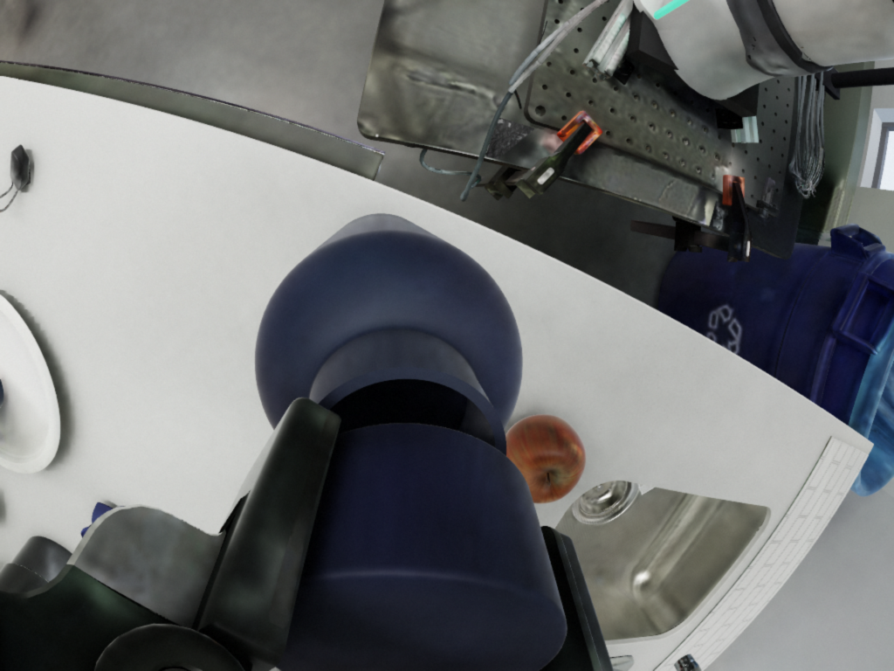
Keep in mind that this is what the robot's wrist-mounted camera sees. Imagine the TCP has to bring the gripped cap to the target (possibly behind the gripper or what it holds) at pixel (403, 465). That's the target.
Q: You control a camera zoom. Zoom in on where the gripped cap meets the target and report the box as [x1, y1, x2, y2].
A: [200, 211, 660, 671]
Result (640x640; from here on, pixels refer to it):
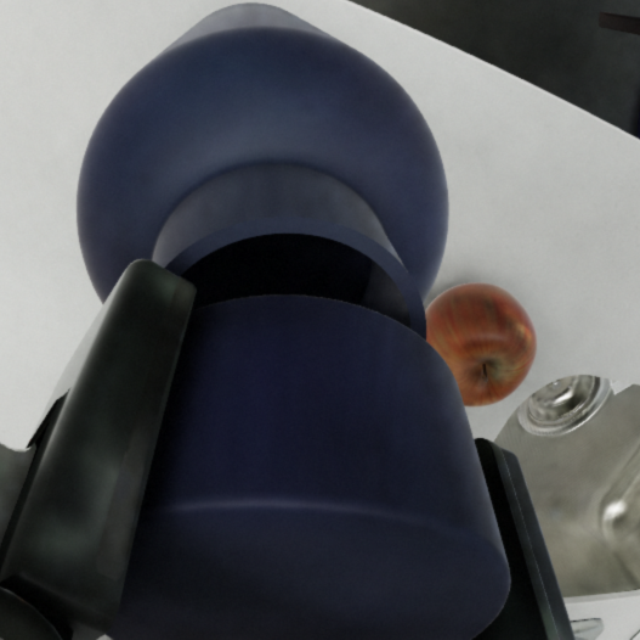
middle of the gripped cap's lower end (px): (287, 429)
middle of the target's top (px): (283, 354)
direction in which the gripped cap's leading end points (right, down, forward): [-0.05, -0.40, 0.91]
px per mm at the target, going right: 8.1
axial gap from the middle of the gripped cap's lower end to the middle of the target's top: 5.5 mm
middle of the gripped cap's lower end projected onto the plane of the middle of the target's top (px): (284, 402)
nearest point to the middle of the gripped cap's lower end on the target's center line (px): (287, 380)
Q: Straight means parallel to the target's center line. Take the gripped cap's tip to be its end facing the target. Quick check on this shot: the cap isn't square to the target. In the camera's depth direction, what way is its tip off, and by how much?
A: Toward the camera, 6°
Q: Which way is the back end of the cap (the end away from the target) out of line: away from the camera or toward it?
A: Away from the camera
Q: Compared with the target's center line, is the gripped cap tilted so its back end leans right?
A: no
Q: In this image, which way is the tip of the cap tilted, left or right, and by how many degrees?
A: Right, 7 degrees
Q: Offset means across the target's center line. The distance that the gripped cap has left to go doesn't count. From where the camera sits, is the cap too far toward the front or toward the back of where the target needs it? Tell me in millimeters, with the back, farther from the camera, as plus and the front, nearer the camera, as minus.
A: +7.7 mm
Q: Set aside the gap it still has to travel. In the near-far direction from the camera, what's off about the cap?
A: It's too far from the camera.
